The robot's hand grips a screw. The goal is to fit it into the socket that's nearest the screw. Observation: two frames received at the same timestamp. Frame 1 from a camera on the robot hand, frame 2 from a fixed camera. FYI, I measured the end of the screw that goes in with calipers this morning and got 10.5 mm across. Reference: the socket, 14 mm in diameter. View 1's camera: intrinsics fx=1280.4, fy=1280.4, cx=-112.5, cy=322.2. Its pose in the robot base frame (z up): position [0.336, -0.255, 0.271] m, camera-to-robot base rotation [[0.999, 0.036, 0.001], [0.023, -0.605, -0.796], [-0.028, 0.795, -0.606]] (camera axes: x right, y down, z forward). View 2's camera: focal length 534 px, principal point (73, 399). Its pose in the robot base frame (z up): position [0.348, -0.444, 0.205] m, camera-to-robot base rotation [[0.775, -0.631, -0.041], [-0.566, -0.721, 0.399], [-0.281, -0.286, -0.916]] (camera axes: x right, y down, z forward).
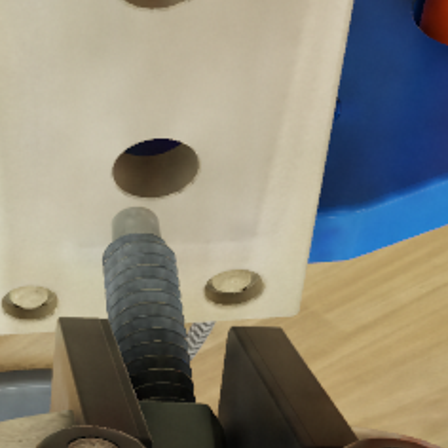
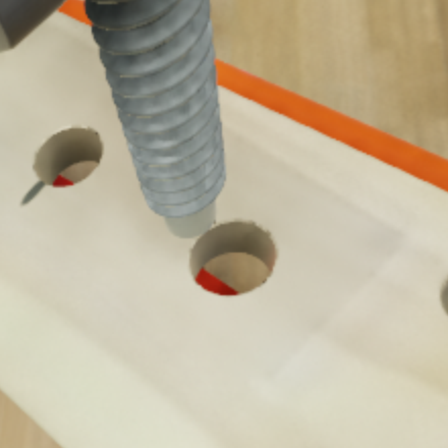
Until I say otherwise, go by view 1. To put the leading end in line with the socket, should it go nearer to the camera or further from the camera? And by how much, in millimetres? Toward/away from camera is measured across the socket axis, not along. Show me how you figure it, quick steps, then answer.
View 1: leading end at (134, 221), socket at (155, 170)
View 2: leading end at (190, 218), socket at (231, 256)
Let g be the gap along the axis, d the offset away from view 1's camera, and s the offset to the right in view 1
s ≈ -4.3 mm
In view 1 it looks 7.4 mm out along the axis: 0.73 g + 0.69 d + 0.01 s = 7.4
In view 2 it looks 5.9 mm out along the axis: 0.51 g - 0.49 d + 0.71 s = 5.9
Solving: g = 13.8 mm, d = -3.9 mm
Answer: Further, 3.9 mm

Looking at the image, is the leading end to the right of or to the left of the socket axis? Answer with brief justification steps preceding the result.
Leading end at (134, 221), socket at (155, 170)
Gap along the axis ≈ 13.9 mm
Pushed straight in, it lands at (126, 158)
Its miss has a component of 27.0 px to the left
Scale that way ≈ 6.24 px/mm
Offset = 27.0 / 6.24 = 4.3 mm
Answer: Left

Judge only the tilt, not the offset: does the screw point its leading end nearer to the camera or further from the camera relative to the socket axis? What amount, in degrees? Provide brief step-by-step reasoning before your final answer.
If it were straight, the screw would be seen about 49° from end-on
It's seen about 46° from end-on
Its tail end leans 49 - 46 = 3° nearer to the camera, so its leading end points further from the camera
Answer: Further, 3°

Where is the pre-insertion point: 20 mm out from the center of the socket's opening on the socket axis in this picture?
(168, 263)

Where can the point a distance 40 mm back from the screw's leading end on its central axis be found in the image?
(158, 430)

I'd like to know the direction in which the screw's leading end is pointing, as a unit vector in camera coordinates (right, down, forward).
[0.04, -0.76, 0.64]

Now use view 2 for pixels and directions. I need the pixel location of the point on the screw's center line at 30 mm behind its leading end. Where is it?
(151, 27)

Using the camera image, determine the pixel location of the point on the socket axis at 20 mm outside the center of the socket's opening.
(230, 177)

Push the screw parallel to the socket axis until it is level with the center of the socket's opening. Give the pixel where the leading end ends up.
(197, 267)

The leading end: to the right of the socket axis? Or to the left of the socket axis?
Left

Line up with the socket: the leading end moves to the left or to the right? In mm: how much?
Right, 5.7 mm
